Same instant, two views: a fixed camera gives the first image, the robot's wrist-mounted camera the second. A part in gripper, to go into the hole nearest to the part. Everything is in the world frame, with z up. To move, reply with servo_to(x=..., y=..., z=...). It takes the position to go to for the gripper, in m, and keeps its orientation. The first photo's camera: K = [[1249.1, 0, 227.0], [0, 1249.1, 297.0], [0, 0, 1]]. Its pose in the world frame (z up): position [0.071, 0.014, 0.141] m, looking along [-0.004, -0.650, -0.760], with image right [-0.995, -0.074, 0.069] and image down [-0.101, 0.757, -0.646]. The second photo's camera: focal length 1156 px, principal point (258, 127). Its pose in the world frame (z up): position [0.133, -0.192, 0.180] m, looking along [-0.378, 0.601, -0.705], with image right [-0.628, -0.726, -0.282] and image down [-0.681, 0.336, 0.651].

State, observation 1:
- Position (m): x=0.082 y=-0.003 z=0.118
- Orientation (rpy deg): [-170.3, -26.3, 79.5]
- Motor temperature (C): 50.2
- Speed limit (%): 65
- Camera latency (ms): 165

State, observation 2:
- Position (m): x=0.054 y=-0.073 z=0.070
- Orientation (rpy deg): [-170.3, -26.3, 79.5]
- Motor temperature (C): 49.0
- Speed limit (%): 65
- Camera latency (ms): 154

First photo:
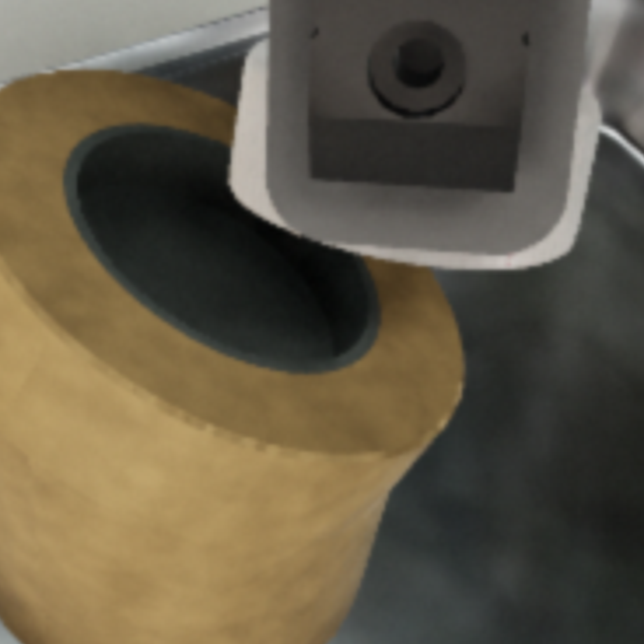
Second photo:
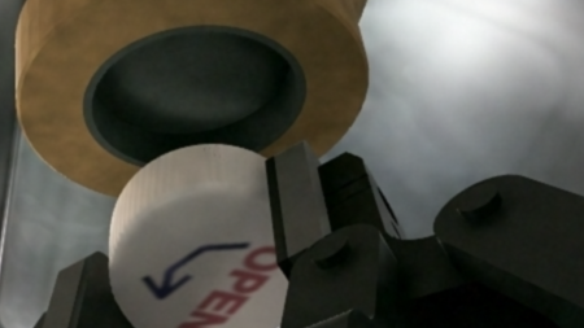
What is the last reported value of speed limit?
65%

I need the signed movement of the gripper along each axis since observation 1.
x=-0.028 y=-0.070 z=-0.048

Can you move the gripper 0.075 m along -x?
servo_to(x=-0.021, y=-0.073, z=0.070)
